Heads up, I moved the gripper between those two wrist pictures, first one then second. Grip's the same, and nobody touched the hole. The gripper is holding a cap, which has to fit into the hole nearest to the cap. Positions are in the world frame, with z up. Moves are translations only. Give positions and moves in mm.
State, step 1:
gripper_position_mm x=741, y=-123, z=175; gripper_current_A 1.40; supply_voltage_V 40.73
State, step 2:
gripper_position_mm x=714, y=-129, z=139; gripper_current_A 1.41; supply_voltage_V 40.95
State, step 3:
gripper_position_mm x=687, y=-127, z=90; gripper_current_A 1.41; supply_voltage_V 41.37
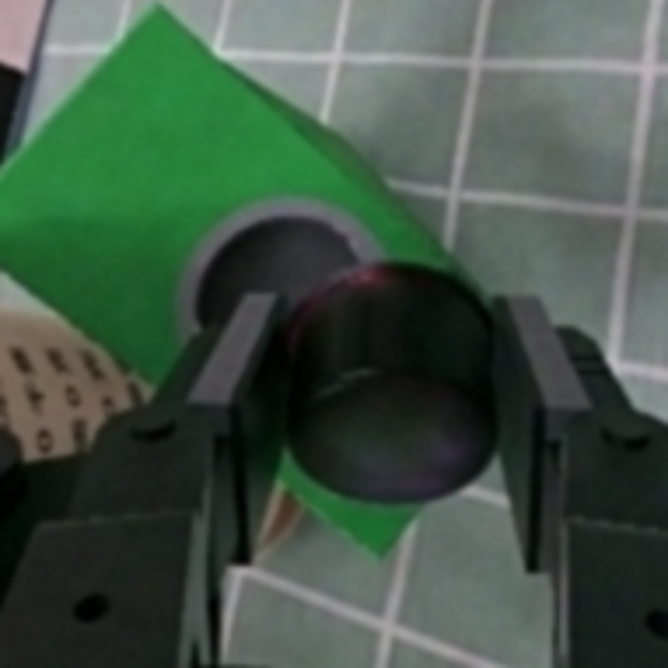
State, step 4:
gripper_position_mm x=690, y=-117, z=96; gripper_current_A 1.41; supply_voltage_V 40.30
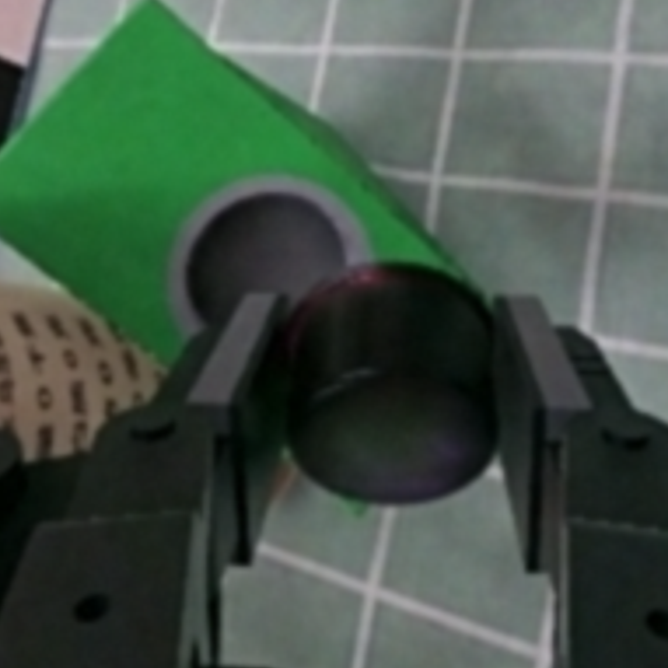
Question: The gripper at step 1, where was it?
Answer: x=741, y=-123, z=175

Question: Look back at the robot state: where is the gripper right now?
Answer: x=690, y=-117, z=96

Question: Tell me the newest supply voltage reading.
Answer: 40.30 V
